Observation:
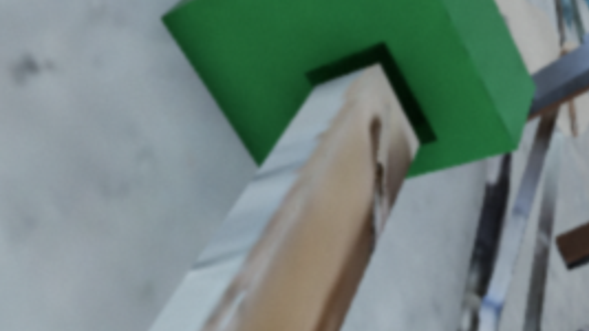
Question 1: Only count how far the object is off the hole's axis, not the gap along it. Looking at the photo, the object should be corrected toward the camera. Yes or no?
Yes
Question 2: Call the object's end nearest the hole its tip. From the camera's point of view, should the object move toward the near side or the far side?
Toward the near side.
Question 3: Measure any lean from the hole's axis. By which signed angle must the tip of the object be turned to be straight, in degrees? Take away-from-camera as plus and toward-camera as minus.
-3°
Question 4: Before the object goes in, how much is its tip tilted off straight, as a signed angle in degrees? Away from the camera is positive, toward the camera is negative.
+3°
